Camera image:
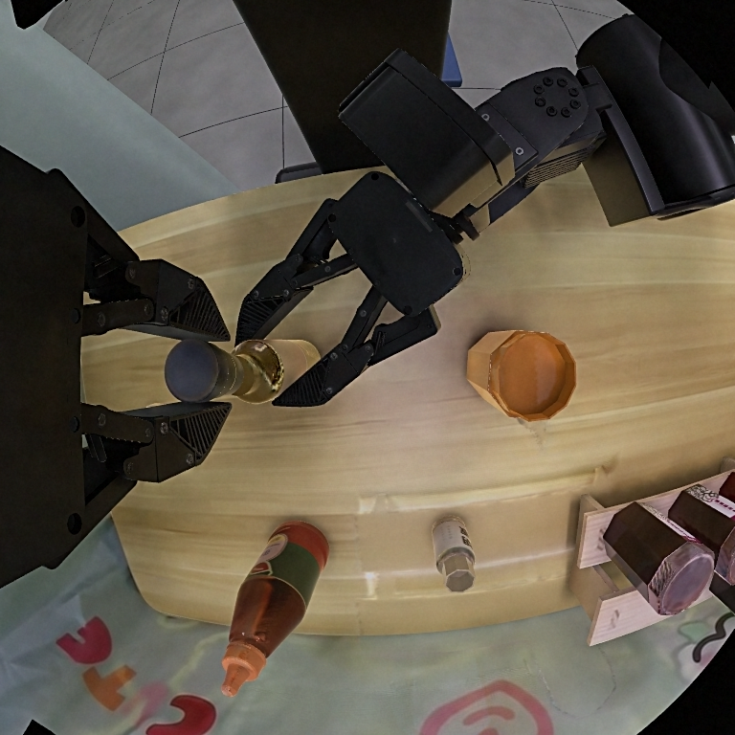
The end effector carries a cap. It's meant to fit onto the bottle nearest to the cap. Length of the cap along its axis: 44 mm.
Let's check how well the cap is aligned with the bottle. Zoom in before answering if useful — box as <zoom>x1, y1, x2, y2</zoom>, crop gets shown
<zoom>170, 330, 280, 440</zoom>
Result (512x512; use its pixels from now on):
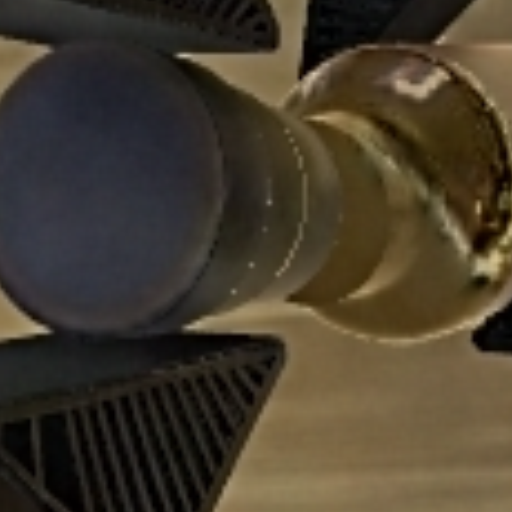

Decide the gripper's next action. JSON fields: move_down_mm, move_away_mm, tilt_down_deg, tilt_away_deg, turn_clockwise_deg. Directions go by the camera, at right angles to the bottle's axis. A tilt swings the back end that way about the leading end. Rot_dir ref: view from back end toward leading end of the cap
{"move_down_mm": 2.6, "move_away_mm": -5.4, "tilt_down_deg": 6, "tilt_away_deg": 5, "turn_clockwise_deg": 0}

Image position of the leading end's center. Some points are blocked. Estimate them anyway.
[251, 204]

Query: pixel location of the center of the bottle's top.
[306, 213]

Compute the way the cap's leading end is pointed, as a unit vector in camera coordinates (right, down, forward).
[0.02, 0.05, 1.00]

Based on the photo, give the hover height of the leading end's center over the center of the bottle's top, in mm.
5

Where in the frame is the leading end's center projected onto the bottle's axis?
[290, 216]

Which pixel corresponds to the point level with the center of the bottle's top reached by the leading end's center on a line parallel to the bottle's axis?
[267, 201]

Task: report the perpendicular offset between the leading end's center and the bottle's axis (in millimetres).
6
